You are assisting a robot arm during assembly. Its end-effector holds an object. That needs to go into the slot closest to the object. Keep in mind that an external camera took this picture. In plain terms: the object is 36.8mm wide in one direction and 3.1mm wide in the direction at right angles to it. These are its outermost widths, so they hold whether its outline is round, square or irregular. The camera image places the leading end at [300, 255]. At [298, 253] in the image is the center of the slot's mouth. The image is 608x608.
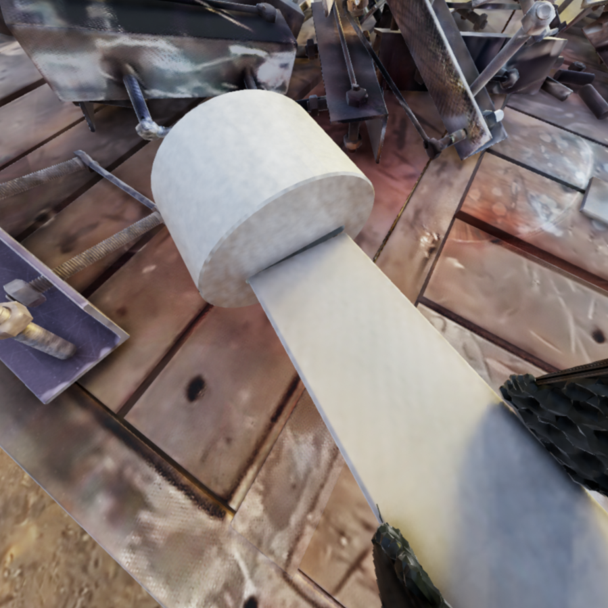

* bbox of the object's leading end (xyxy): [247, 231, 345, 282]
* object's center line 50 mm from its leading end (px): [407, 401]
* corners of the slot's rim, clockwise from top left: [244, 280], [345, 223], [343, 230], [247, 285]
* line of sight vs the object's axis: 56 deg
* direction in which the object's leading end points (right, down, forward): [-0.54, -0.69, 0.48]
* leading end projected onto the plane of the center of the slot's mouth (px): [298, 252]
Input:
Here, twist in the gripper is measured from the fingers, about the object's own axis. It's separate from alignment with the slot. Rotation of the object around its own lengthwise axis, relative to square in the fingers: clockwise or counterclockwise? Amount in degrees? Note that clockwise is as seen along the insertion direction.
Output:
counterclockwise, 1 deg
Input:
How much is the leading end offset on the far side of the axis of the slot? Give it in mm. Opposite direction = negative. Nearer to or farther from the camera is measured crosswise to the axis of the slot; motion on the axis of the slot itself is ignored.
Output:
-0.7
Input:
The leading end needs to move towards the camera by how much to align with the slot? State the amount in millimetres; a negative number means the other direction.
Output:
-0.7
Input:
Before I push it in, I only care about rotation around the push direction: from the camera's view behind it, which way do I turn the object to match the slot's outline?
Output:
Counterclockwise
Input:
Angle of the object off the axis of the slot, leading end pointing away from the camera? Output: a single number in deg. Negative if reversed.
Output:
11
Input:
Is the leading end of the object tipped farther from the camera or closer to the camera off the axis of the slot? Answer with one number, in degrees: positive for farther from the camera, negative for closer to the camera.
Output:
11
